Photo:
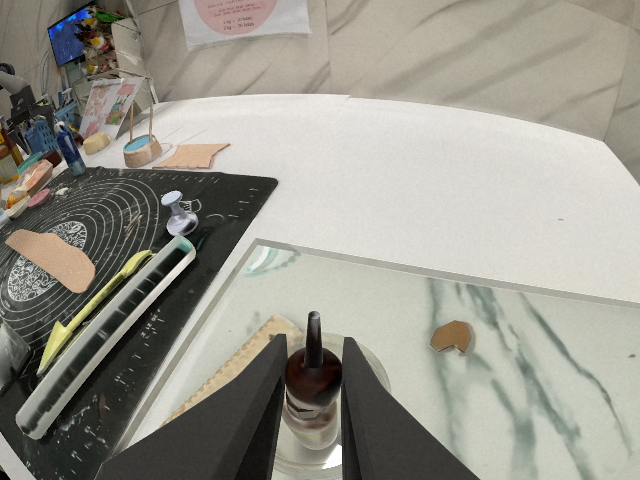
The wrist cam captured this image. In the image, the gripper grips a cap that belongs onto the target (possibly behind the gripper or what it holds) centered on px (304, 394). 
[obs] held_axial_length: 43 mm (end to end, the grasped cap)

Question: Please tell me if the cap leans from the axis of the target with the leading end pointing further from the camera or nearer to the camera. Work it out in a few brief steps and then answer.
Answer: If it were straight, the cap would be seen about 20° from end-on
It's seen about 29° from end-on
Its top leans 29 - 20 = 9° further from the camera, so its leading end points nearer to the camera
Answer: Nearer
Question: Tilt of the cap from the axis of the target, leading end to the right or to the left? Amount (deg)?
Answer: 7° left
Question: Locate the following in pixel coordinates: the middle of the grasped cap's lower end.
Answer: x=313, y=388
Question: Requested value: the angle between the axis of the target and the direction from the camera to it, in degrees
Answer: 19
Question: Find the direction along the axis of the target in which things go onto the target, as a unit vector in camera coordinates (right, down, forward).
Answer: [0.06, 0.73, 0.69]
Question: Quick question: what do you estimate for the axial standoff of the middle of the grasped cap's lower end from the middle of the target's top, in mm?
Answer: 6.9
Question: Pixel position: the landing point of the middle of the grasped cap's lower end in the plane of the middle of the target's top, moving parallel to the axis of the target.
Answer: x=314, y=394
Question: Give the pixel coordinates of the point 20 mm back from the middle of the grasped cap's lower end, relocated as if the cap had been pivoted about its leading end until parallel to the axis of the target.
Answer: x=308, y=368
